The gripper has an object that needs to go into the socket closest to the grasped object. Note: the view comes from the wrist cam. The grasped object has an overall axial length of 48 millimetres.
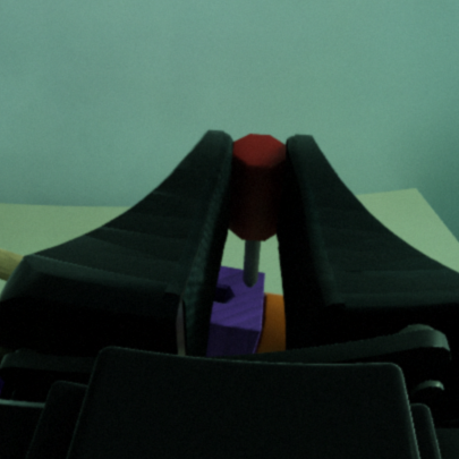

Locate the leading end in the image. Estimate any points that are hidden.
[249, 285]
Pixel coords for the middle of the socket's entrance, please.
[220, 293]
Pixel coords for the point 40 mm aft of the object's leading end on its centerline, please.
[257, 175]
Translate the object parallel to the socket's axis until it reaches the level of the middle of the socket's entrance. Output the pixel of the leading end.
[247, 292]
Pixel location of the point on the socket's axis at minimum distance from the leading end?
[221, 285]
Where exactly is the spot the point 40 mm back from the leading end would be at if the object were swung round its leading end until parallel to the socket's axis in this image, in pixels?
[277, 175]
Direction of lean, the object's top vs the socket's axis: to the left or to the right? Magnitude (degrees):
left, 7°
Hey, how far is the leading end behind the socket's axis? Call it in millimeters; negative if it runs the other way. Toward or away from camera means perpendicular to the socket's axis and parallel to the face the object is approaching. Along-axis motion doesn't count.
2.5
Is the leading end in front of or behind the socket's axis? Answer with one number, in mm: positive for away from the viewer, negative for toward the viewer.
2.5
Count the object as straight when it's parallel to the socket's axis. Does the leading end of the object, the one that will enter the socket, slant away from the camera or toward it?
away
